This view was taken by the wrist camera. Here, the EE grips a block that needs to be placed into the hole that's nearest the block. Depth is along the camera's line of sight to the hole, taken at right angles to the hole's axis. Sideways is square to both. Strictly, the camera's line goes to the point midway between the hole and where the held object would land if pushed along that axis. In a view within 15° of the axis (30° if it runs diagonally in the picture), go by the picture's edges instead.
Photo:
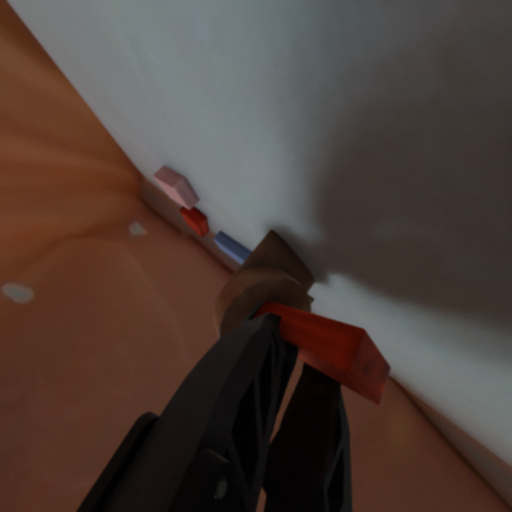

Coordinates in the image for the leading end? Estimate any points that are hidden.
(271, 323)

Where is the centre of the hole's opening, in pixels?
(269, 324)

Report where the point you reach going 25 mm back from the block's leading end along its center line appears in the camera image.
(301, 337)

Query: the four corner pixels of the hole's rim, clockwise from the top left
(263, 302), (291, 324), (274, 343), (243, 323)

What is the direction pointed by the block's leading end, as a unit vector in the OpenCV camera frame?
[-0.54, 0.02, 0.84]

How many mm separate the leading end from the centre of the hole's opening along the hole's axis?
3.6 mm

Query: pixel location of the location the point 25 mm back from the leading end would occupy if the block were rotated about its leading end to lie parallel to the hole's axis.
(293, 354)

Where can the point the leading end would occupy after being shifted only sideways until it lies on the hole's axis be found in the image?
(271, 327)

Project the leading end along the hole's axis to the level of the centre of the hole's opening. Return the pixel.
(268, 320)

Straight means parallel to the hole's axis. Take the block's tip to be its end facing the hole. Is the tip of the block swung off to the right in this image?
No.

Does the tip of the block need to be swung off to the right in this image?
Yes.

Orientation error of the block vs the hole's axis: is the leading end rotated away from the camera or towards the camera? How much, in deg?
Away, 9.6°

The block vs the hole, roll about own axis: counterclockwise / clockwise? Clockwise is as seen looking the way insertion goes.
Clockwise

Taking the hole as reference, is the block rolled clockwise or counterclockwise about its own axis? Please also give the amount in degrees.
Clockwise, 7.7°

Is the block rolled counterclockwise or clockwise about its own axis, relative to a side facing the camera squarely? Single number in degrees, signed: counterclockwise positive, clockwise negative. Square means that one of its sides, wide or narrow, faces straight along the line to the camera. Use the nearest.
-16.5

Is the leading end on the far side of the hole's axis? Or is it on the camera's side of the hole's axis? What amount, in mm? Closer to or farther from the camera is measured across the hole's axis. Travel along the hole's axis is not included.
Camera's side, 2.8 mm

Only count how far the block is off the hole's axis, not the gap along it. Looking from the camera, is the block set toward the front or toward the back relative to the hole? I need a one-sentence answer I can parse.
It is set toward the front.
